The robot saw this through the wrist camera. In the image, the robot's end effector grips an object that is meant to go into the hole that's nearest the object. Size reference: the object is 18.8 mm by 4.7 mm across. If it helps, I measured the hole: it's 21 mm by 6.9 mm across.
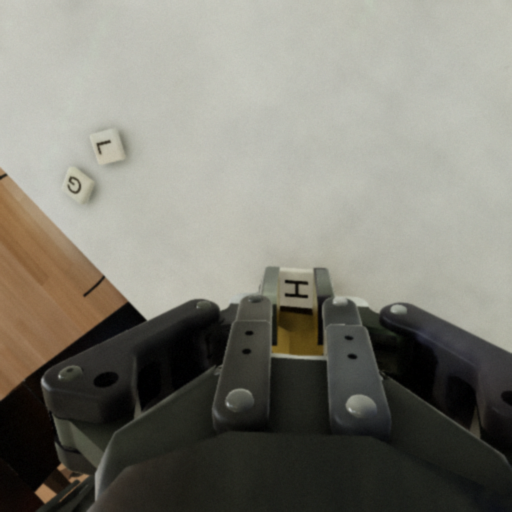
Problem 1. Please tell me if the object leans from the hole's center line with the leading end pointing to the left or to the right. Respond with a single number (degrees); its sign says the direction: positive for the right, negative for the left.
1
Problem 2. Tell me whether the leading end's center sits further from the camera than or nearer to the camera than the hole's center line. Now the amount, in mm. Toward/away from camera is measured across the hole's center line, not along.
Further, 3 mm
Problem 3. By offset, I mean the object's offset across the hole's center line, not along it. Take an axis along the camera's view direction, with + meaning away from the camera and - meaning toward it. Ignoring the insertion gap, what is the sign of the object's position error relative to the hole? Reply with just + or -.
+
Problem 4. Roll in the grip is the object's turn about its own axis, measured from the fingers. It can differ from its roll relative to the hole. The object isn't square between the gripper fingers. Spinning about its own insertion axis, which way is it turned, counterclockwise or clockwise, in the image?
clockwise
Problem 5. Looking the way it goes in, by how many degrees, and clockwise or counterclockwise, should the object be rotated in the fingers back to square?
It should be rotated 8° counterclockwise back to square.
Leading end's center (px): (297, 305)
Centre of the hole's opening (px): (298, 309)
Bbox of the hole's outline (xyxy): [276, 303, 321, 316]
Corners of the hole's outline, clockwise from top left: (279, 303), (321, 309), (319, 316), (276, 310)
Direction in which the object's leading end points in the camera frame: [0.03, 0.94, 0.34]
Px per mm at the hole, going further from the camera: 1.0
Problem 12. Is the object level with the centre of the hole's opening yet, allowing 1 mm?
Yes
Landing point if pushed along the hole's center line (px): (297, 306)
